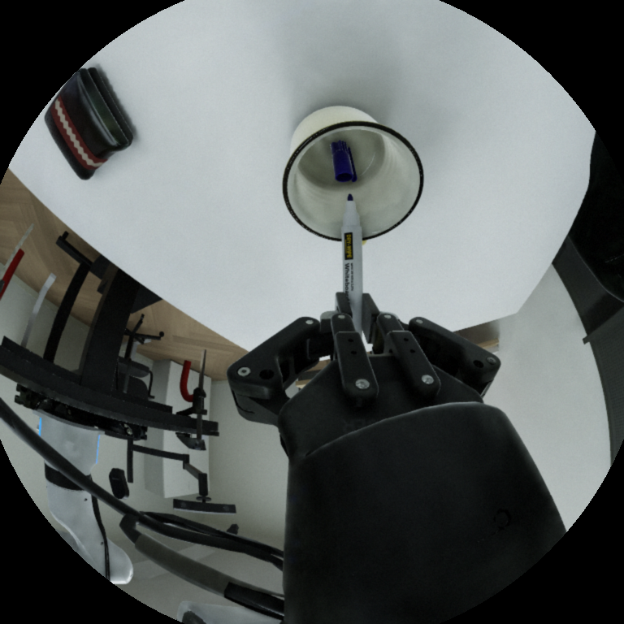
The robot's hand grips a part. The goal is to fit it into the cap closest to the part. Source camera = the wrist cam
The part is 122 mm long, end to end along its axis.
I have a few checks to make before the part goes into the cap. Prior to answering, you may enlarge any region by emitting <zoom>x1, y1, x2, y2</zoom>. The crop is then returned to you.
<zoom>300, 160, 400, 260</zoom>
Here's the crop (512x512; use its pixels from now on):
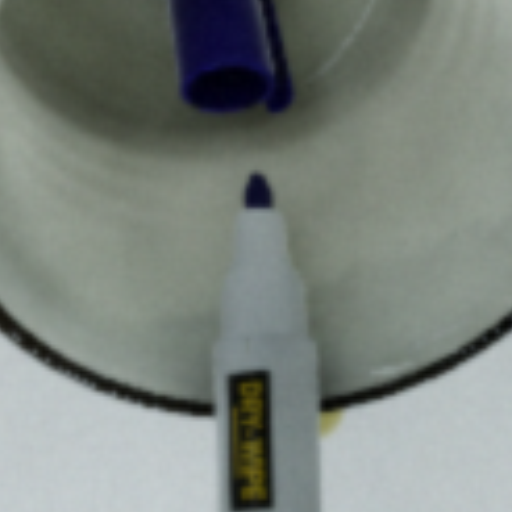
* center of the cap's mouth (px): [228, 88]
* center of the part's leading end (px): [256, 172]
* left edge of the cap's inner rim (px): [187, 94]
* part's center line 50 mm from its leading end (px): [269, 489]
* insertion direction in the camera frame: [-0.08, -1.00, 0.02]
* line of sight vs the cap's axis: 57°
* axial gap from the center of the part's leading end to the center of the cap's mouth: 19.4 mm
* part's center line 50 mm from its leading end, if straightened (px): [301, 481]
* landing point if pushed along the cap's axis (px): [239, 71]

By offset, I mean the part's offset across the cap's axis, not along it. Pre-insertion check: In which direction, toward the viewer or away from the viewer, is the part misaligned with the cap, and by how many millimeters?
Toward the viewer, 4.7 mm

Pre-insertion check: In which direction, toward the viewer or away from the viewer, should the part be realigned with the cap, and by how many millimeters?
Away from the viewer, 4.7 mm

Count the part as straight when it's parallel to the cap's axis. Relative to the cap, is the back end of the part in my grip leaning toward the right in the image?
No

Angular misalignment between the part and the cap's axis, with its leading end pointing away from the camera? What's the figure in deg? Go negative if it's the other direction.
-5

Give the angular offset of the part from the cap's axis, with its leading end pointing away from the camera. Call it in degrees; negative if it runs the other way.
-5
